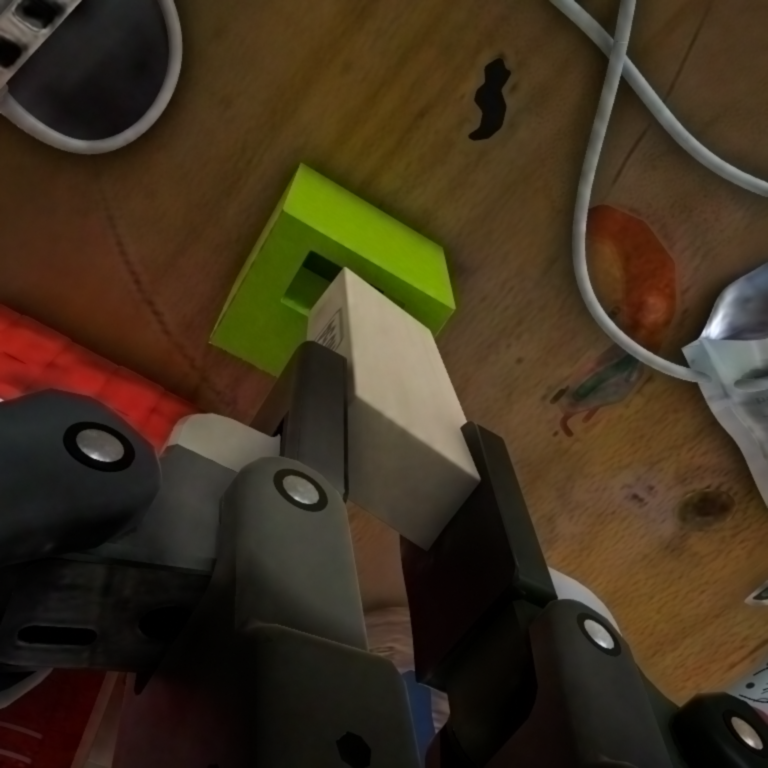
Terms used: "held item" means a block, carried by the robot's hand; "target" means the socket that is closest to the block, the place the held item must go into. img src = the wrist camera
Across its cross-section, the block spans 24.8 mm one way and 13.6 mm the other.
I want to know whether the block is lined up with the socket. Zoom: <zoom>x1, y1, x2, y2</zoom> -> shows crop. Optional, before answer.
<zoom>160, 200, 630, 670</zoom>
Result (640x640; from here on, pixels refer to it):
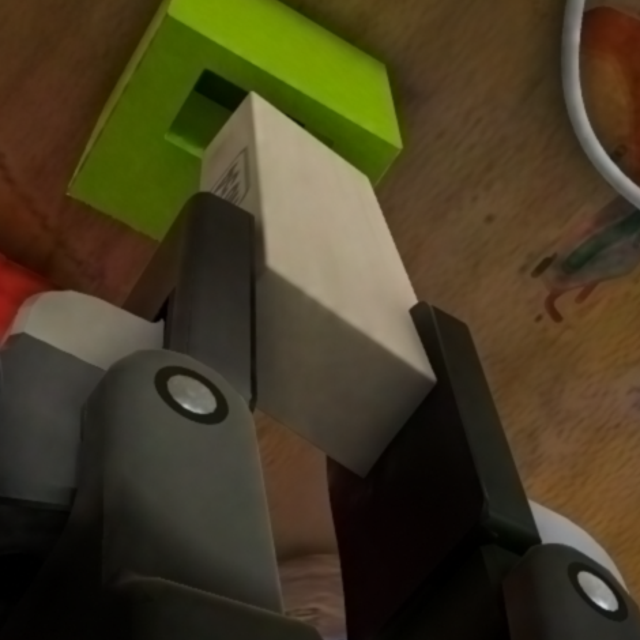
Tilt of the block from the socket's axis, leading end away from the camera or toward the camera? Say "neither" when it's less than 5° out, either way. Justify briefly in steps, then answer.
Leading end at (285, 165)
50 mm back along its center line: (306, 284)
If it were straight, that would be at (281, 329)
The difference has a component of 44.0 px toward the camera
At about 6.87 px/mm, that's 44.0 / 6.87 = 6.4 mm
Its rear end leans asin(6.4 / 50) = 7° that way, so its leading end points away from the camera
Final answer: away
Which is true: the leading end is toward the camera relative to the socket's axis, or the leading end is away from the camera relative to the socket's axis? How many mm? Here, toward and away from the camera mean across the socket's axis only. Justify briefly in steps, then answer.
Leading end at (285, 165), socket at (249, 140)
Gap along the axis ≈ 12.5 mm
Pushed straight in, it lands at (286, 136)
Its miss has a component of 5.8 px toward the camera
Scale that way ≈ 5.24 px/mm
Offset = 5.8 / 5.24 = 1.1 mm
Final answer: toward, 1.1 mm
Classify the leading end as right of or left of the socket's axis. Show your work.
Leading end at (285, 165), socket at (249, 140)
Gap along the axis ≈ 12.5 mm
Pushed straight in, it lands at (286, 136)
Its miss has a component of 37.1 px right
Scale that way ≈ 5.66 px/mm
Offset = 37.1 / 5.66 = 6.6 mm
Final answer: right
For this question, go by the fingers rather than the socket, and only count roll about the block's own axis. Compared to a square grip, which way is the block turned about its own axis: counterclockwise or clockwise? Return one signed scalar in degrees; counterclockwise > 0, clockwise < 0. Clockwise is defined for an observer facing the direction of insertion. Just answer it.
-7
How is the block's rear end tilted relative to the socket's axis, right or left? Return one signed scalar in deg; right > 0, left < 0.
3
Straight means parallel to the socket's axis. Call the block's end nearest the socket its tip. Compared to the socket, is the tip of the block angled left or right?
Left.
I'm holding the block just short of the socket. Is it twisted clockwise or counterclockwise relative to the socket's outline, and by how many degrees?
Clockwise, 7 degrees.
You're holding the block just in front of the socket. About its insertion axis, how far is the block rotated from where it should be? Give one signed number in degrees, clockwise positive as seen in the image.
+7°
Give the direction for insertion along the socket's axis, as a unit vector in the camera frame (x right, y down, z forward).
[0.00, -0.48, 0.88]
